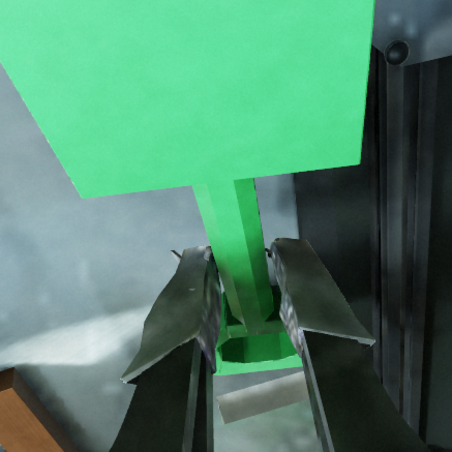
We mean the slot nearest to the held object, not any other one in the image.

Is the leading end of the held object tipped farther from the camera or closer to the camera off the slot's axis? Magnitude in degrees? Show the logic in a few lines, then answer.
If it were straight, the held object would be seen about 38° from end-on
It's seen about 20° from end-on
Its back end leans 38 - 20 = 18° closer to the camera, so its leading end points farther from the camera
Final answer: 18 deg farther

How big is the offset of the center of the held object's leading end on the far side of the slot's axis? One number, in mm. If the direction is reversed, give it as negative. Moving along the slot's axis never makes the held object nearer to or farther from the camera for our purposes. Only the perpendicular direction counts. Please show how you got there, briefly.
Leading end at (264, 355), slot at (272, 394)
Gap along the axis ≈ 26.1 mm
Pushed straight in, it lands at (272, 398)
Its miss has a component of 4.1 px closer to the camera
Scale that way ≈ 2.29 px/mm
Offset = 4.1 / 2.29 = 1.8 mm
Final answer: -1.8

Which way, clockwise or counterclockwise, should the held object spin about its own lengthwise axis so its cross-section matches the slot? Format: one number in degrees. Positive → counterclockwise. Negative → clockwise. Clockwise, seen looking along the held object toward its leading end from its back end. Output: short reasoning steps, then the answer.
Across its leading end, its midline runs from (214, 361) to (314, 349)
Matched to the slot, that would run from (215, 370) to (311, 340)
So it's rolled about 11° clockwise
Final answer: 11
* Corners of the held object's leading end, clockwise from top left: (213, 345), (312, 334), (316, 365), (214, 376)
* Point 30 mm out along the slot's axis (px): (262, 343)
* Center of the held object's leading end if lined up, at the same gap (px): (264, 351)
